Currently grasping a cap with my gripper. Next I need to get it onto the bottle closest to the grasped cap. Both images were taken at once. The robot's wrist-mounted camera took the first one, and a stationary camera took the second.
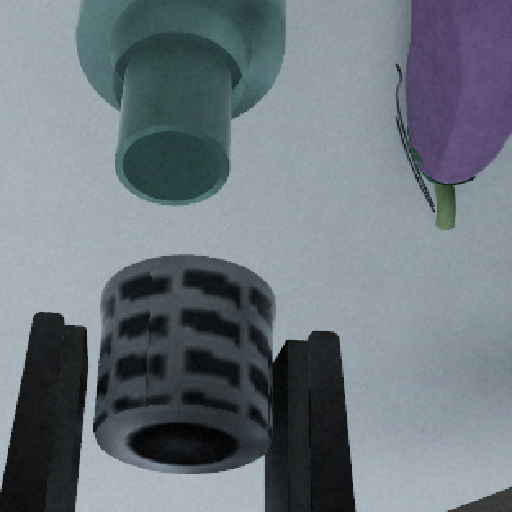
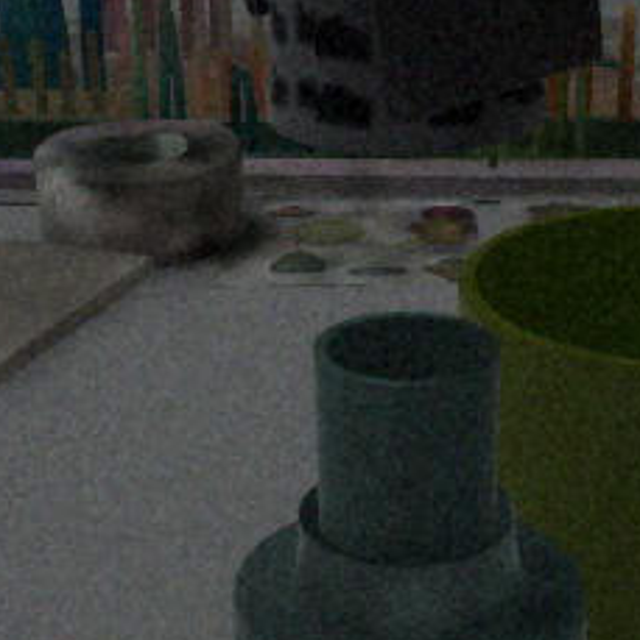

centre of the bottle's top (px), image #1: [172, 168]
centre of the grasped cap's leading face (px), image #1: [188, 306]
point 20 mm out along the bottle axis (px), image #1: [165, 261]
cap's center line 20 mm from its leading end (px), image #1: [183, 424]
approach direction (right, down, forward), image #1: [0.05, -0.84, 0.54]
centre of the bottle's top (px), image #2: [405, 346]
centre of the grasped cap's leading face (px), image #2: [407, 111]
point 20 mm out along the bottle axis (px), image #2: [404, 168]
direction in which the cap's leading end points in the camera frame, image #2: [0.04, 0.89, 0.46]
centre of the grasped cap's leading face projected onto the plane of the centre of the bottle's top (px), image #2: [408, 362]
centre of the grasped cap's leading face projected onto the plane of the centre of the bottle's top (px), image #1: [194, 175]
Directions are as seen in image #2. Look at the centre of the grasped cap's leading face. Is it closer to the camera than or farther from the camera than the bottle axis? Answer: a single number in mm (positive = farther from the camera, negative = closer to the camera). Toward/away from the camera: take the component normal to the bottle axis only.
-4.2
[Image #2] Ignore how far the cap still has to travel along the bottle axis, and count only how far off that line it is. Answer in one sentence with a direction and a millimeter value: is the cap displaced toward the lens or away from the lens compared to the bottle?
It is displaced 4.2 mm toward the lens.
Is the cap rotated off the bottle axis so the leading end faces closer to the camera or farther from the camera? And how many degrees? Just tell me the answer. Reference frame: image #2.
farther, 1°
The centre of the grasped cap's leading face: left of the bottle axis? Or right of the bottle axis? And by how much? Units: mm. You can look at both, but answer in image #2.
right, 0.3 mm
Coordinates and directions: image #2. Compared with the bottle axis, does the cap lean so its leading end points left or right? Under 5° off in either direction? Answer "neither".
neither
